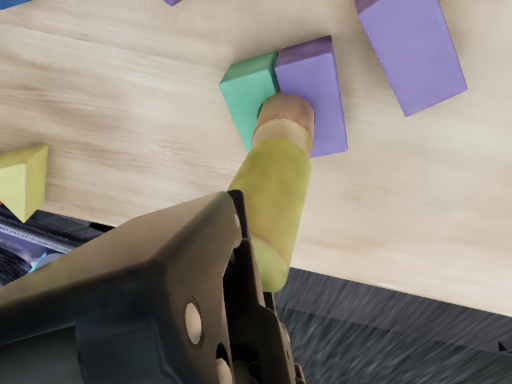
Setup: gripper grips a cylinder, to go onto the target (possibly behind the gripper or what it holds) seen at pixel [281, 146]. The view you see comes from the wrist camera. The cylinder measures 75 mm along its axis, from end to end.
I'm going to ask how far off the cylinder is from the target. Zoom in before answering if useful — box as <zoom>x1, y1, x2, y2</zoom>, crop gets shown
<zoom>180, 60, 380, 260</zoom>
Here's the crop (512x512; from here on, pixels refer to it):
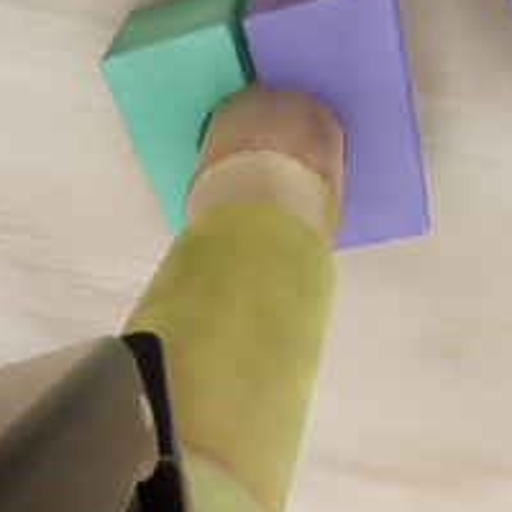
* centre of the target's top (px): [259, 221]
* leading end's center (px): [252, 274]
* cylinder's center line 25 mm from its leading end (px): [226, 339]
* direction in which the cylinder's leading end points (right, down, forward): [0.27, -0.58, 0.77]
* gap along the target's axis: 25 mm
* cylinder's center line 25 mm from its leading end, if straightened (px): [239, 348]
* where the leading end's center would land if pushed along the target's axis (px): [263, 215]
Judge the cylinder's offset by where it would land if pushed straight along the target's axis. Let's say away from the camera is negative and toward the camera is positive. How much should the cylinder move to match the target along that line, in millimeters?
-2 mm
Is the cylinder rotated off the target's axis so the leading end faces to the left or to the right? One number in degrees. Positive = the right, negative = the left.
+7
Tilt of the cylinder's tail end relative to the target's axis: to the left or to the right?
left
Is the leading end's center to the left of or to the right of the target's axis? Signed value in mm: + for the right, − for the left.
+1
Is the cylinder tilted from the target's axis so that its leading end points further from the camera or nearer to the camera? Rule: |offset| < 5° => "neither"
neither
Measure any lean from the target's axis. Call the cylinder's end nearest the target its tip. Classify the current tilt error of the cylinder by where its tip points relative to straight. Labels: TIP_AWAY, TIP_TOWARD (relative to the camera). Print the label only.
TIP_AWAY
